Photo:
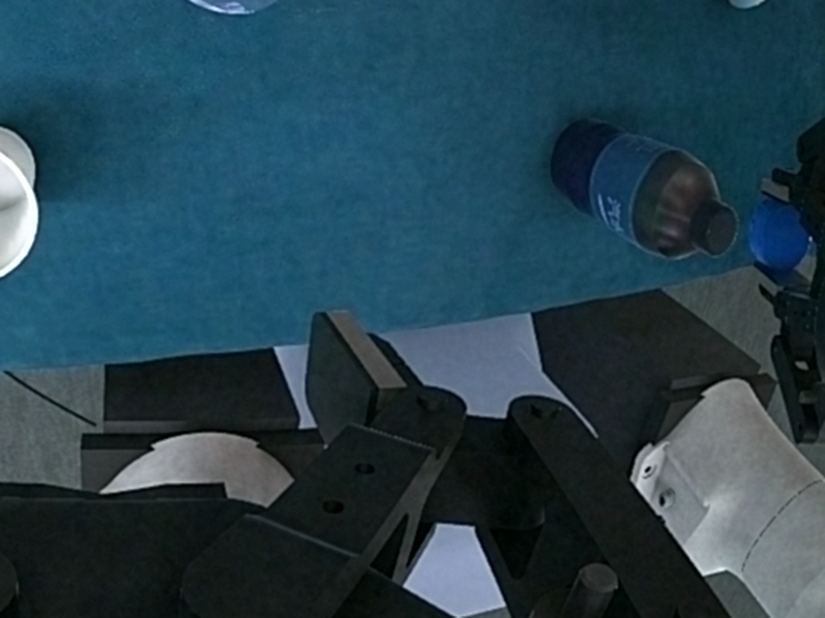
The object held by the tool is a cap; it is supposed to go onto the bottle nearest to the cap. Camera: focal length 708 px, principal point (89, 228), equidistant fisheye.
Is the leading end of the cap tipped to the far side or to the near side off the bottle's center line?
far side
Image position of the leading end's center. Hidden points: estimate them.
(776, 230)
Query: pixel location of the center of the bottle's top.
(723, 233)
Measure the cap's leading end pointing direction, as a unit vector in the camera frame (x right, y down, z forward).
[0.45, -0.22, 0.86]
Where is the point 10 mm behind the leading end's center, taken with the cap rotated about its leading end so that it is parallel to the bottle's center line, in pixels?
(789, 237)
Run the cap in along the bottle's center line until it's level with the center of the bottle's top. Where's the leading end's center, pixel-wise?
(730, 205)
